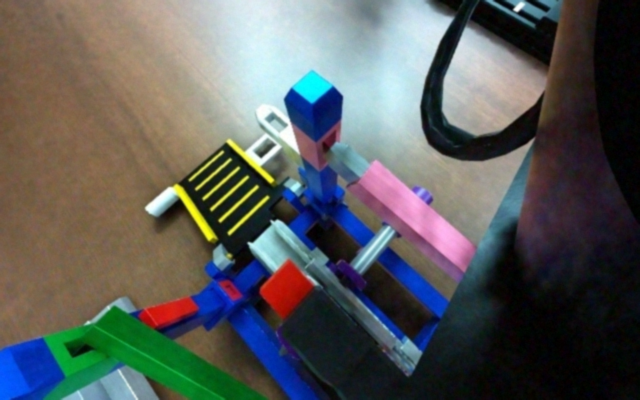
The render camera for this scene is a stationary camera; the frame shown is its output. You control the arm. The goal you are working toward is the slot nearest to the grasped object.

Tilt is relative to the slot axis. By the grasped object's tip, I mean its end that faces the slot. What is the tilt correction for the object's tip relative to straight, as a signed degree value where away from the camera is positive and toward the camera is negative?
+18.1°

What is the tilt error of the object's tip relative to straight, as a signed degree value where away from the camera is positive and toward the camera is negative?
-18.1°

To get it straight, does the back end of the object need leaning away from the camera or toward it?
Toward the camera

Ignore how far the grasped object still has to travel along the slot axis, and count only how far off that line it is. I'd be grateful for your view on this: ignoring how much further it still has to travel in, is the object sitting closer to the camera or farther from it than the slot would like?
closer

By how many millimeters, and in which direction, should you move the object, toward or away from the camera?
5 mm away from the camera
